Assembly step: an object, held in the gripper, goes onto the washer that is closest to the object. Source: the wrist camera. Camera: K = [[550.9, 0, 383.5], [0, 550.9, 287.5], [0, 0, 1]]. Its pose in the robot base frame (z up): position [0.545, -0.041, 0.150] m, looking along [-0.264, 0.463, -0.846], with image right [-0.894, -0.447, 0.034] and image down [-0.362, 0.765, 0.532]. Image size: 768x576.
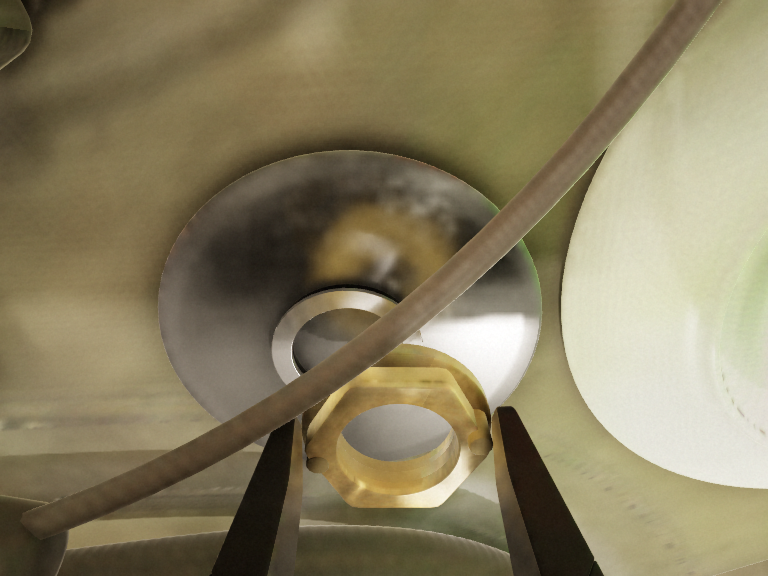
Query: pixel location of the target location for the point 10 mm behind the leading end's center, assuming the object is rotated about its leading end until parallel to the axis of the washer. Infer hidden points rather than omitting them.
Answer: (398, 450)
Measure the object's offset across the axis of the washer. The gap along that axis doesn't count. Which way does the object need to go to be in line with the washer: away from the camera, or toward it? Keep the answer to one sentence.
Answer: It needs to go away from the camera.
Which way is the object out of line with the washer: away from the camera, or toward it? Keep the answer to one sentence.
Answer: It is out of line toward the camera.
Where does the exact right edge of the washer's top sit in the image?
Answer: (424, 353)
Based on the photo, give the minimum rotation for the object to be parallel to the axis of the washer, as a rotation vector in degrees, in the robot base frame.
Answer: [-3, -2, 0]
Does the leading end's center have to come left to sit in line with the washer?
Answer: yes
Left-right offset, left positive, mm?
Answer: -13 mm
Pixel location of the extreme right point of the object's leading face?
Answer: (488, 418)
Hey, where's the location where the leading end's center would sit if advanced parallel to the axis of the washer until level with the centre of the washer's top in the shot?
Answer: (390, 345)
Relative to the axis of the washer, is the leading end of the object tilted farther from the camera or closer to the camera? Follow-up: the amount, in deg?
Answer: farther, 3°
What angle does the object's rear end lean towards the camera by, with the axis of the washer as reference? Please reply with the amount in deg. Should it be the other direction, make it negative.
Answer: +3
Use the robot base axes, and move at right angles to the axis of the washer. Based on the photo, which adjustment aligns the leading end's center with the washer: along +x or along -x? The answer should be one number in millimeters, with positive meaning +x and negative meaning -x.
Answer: +10
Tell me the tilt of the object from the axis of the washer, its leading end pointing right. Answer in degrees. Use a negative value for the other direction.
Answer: +1
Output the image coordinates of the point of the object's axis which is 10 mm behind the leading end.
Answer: (397, 449)
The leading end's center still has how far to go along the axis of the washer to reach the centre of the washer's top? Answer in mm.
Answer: 29 mm
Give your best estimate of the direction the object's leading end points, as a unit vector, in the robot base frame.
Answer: [-0.04, 0.05, -1.00]
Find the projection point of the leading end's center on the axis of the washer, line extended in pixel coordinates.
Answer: (345, 429)
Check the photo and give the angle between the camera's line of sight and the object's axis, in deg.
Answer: 42°
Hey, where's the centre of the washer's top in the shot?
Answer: (348, 355)
